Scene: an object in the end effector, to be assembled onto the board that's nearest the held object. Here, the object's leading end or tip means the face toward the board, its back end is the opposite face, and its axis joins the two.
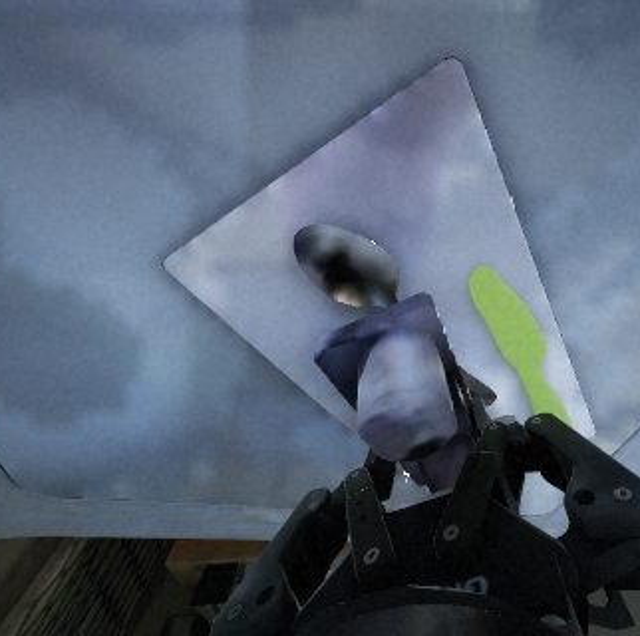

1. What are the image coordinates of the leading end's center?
[421, 404]
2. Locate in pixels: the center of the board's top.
[438, 375]
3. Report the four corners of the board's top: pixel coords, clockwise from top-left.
[150, 266], [458, 50], [598, 435], [430, 498]
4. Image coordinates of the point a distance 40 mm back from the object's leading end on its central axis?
[431, 471]
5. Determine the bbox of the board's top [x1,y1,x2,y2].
[150, 50, 598, 498]
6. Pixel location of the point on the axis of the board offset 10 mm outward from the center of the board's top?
[440, 386]
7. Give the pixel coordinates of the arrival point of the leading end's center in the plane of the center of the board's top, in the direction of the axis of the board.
[418, 379]
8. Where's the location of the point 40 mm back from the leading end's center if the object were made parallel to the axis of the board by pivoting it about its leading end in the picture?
[429, 470]
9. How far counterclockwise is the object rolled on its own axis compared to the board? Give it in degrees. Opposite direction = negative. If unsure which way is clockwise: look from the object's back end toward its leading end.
-9.0
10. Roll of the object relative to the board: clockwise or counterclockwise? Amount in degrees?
Clockwise, 9.0°
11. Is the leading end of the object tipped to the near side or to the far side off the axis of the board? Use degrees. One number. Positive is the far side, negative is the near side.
-1.4
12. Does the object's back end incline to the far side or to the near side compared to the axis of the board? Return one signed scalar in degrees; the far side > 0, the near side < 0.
1.4
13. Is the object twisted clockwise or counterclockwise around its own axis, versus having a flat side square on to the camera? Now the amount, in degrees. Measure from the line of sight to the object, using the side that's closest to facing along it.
Counterclockwise, 14.4°
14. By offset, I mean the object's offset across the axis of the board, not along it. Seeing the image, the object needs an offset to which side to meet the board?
The right
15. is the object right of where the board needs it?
no
